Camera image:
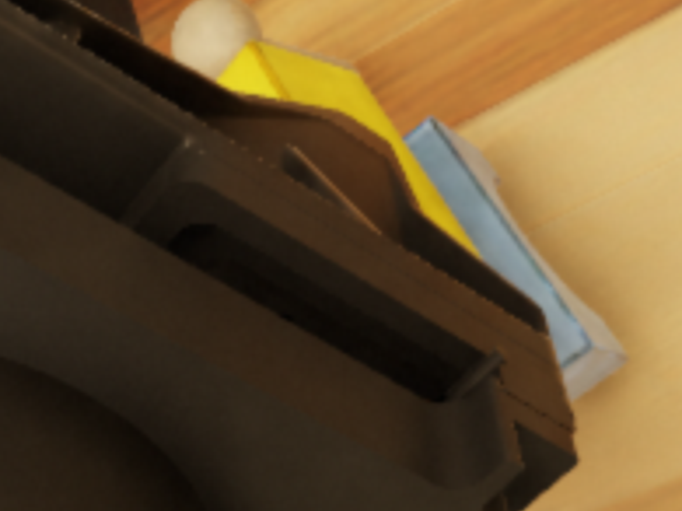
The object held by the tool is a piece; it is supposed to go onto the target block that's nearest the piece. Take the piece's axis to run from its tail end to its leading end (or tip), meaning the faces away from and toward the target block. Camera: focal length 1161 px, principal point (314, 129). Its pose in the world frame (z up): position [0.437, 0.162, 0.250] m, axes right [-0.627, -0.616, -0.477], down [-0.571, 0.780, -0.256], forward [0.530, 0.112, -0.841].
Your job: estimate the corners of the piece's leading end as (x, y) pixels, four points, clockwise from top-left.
(358, 70), (526, 318), (411, 426), (269, 174)
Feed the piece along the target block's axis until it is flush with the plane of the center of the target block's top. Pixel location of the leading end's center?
(452, 267)
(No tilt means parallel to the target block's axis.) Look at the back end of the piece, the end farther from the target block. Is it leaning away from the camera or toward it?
Away
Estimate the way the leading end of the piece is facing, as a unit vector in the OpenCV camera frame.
[0.67, 0.18, 0.72]
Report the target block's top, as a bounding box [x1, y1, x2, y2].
[324, 111, 596, 436]
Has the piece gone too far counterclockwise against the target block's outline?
Yes
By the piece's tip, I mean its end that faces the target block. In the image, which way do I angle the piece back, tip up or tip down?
Tip down
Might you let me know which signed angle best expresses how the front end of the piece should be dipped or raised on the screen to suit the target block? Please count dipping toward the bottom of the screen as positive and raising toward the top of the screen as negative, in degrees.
+8°
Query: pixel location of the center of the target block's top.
(450, 266)
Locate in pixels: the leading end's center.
(383, 238)
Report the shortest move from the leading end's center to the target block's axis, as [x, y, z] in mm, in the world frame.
[0.5, 0.1, 0.0]
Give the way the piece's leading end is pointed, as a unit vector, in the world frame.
[-0.14, -0.20, -0.97]
